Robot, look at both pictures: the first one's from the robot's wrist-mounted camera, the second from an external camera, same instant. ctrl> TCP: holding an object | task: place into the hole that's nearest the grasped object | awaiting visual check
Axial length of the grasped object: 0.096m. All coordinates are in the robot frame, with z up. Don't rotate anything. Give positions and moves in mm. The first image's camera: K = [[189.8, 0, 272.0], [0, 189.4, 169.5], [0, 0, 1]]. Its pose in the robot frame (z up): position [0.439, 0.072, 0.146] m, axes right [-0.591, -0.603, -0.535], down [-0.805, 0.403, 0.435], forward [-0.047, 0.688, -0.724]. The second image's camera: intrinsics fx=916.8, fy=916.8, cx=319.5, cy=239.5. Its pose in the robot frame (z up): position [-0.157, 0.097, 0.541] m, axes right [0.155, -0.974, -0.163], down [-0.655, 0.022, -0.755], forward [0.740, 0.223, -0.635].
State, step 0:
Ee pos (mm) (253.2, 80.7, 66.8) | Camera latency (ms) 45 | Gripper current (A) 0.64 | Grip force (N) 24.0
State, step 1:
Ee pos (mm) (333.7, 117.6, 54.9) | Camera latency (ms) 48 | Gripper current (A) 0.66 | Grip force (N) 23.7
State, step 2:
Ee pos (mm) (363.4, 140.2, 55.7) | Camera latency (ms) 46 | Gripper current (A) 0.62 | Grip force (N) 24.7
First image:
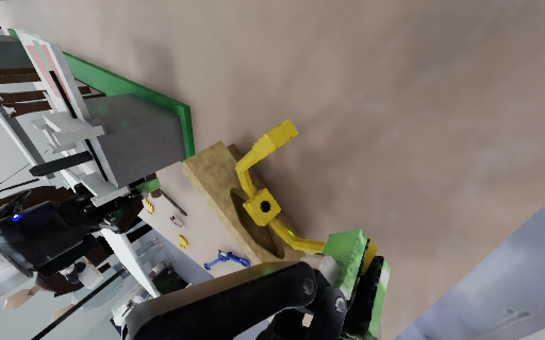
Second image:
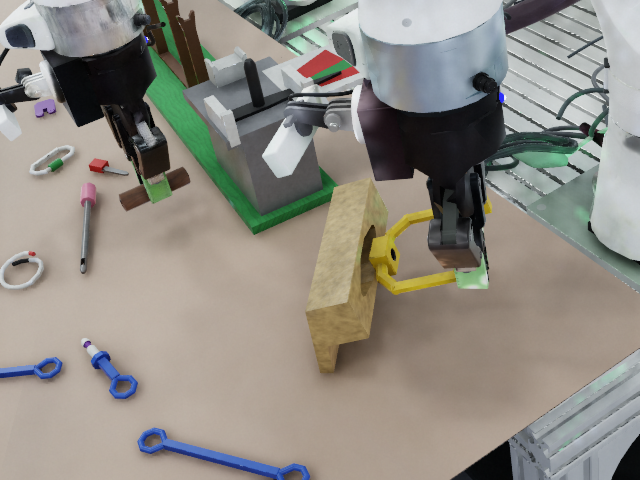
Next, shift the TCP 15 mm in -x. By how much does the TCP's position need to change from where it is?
(-15.0, 0.0, 0.0)
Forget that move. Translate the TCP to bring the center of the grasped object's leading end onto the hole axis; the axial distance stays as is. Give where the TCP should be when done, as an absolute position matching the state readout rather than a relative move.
(352.2, 142.9, 65.2)
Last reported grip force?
24.7 N
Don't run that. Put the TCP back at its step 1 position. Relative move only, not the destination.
(-29.7, -22.6, -0.8)
